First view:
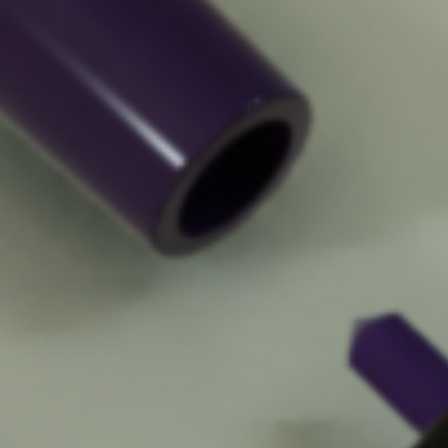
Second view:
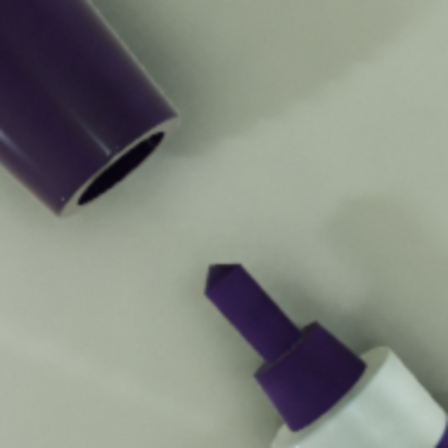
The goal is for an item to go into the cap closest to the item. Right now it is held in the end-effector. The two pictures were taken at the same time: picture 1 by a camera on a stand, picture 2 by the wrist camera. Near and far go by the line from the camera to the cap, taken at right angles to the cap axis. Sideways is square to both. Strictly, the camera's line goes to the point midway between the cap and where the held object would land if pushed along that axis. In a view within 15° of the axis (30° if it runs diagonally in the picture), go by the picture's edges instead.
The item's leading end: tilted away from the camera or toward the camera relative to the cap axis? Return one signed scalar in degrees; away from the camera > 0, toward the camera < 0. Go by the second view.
0.2
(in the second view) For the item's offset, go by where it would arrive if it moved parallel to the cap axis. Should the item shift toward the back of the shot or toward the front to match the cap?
Toward the front
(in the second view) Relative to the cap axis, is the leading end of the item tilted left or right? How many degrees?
Right, 1.0°
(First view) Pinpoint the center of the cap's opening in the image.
[235, 178]
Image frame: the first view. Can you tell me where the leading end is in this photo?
[352, 319]
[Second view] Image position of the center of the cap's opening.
[121, 168]
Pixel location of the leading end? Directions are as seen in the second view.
[209, 264]
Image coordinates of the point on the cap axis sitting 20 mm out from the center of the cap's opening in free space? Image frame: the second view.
[258, 314]
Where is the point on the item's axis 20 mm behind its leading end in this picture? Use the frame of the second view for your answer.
[334, 403]
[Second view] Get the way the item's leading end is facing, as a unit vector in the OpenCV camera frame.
[-0.64, -0.75, -0.16]
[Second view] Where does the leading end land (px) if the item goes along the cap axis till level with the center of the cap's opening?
[122, 171]
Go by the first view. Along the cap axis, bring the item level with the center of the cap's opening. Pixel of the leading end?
[222, 196]
